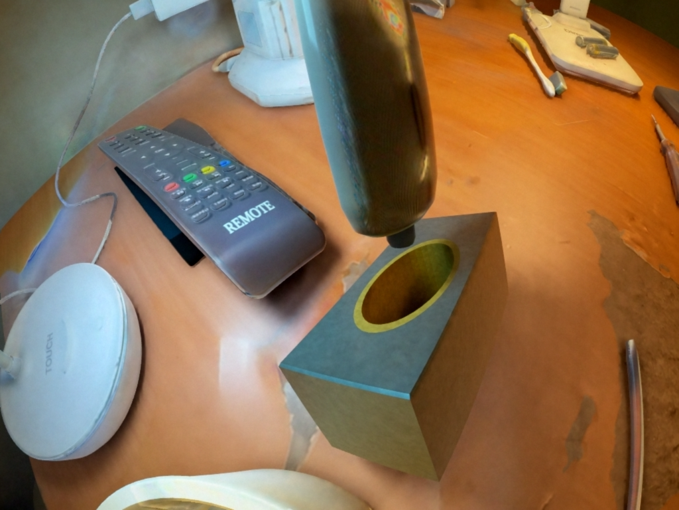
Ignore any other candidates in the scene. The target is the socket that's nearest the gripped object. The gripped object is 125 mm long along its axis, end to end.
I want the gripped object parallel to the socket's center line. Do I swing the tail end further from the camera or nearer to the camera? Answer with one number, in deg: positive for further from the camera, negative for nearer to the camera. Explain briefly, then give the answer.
If it were straight, the gripped object would be seen about 67° from end-on
It's seen about 65° from end-on
Its tail end leans 67 - 65 = 2° nearer to the camera, so its leading end points further from the camera
Answer: 2

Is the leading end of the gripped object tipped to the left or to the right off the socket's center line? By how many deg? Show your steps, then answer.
Leading end at [401, 242]
50 mm back along its center line: [365, 39]
If it were straight, that would be at [333, 49]
The difference has a component of 33.8 px to the right
At about 4.44 px/mm, that's 33.8 / 4.44 = 7.6 mm
Its tail end leans asin(7.6 / 50) = 9° that way, so its leading end points to the left
Answer: Left, 9°

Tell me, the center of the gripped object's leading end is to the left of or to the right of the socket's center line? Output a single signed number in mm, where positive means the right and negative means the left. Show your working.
Leading end at [401, 242], socket at [410, 277]
Gap along the axis ≈ 10.2 mm
Pushed straight in, it lands at [412, 276]
Its miss has a component of 1.7 px to the right
Scale that way ≈ 3.73 px/mm
Offset = 1.7 / 3.73 = 0.5 mm
Answer: 0.5

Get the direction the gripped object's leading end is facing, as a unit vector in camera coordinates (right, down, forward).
[0.20, 0.88, 0.43]
